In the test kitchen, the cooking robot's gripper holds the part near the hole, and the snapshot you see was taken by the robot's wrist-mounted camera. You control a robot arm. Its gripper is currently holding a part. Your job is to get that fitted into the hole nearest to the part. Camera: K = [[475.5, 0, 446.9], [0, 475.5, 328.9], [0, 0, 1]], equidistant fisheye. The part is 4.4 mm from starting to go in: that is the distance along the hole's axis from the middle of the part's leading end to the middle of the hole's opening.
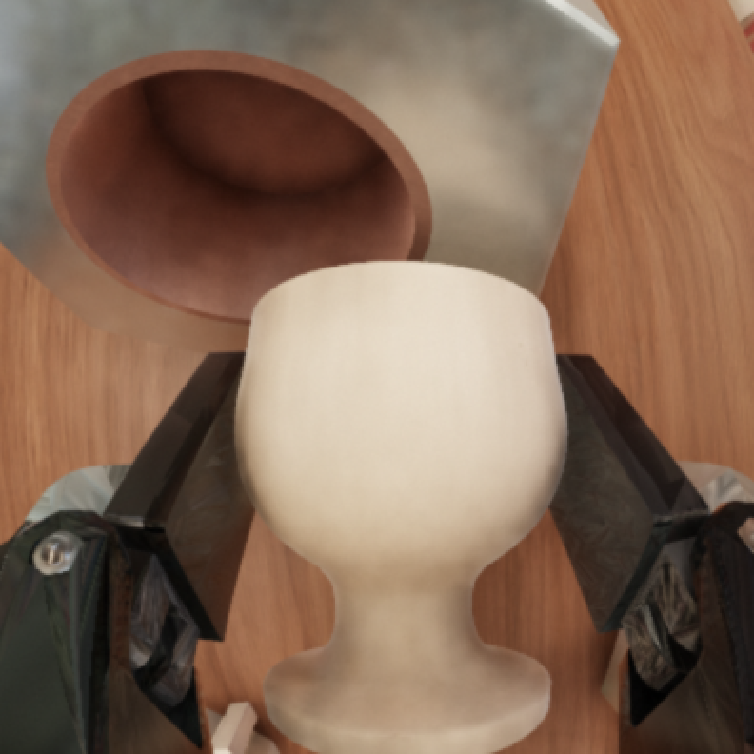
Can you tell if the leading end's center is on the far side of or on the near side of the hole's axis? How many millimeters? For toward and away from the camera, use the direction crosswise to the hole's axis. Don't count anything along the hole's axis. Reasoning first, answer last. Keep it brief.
Leading end at (400, 331), hole at (228, 230)
Gap along the axis ≈ 4.4 mm
Pushed straight in, it lands at (400, 307)
Its miss has a component of 57.7 px to the far side
Scale that way ≈ 3.86 px/mm
Offset = 57.7 / 3.86 = 14.9 mm
Final answer: far side, 14.9 mm

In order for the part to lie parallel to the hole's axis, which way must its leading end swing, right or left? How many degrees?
right, 1°

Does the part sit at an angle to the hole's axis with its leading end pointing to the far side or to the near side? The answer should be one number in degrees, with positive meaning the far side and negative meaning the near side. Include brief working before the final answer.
Leading end at (400, 331)
50 mm back along its center line: (405, 658)
If it were straight, that would be at (405, 668)
The difference has a component of 11.1 px to the far side
At about 2.07 px/mm, that's 11.1 / 2.07 = 5.4 mm
Its back end leans asin(5.4 / 50) = 6° that way, so its leading end points to the near side
Final answer: -6

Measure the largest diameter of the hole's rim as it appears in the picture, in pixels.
361 px

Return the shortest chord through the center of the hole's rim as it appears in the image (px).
241 px

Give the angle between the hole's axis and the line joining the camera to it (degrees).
53°

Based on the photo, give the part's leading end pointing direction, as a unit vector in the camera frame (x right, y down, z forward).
[-0.03, -0.93, 0.36]

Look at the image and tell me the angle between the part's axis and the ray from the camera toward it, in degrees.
69°

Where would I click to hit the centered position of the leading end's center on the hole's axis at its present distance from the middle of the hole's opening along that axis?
(220, 257)
